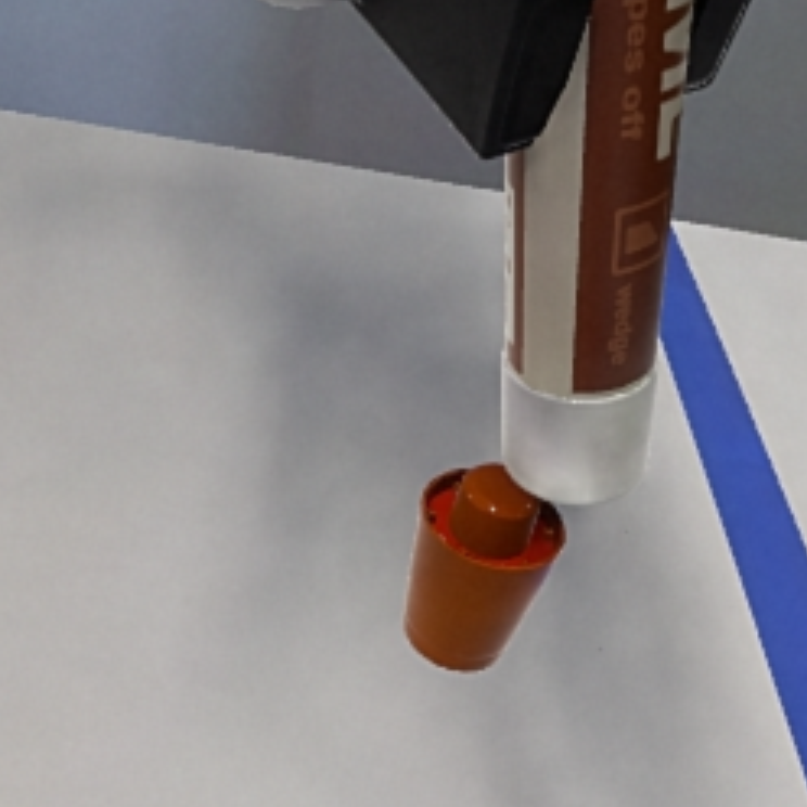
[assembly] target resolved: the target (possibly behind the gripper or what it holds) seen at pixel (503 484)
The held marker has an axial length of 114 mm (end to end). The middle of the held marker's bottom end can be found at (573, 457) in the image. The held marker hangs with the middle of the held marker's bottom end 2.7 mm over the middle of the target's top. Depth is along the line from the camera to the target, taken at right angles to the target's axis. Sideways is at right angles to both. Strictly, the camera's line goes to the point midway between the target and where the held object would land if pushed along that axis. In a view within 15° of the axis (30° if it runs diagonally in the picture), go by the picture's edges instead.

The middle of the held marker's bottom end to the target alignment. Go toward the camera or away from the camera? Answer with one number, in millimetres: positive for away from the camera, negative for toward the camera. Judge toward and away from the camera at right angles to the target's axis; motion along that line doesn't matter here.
-7

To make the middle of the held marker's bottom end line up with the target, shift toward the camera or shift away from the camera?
toward

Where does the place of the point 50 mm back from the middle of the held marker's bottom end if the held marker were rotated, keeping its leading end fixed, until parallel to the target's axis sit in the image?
(717, 87)

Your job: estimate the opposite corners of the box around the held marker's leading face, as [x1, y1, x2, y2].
[502, 413, 647, 507]

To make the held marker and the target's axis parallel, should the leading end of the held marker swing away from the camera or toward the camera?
toward

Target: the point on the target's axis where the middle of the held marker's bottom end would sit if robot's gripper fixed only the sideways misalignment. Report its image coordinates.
(509, 468)

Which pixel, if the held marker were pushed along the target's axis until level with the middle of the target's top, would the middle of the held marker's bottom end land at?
(567, 473)

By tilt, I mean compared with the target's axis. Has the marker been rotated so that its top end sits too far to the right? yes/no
no

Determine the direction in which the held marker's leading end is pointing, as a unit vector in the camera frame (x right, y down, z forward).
[0.14, 0.80, 0.59]
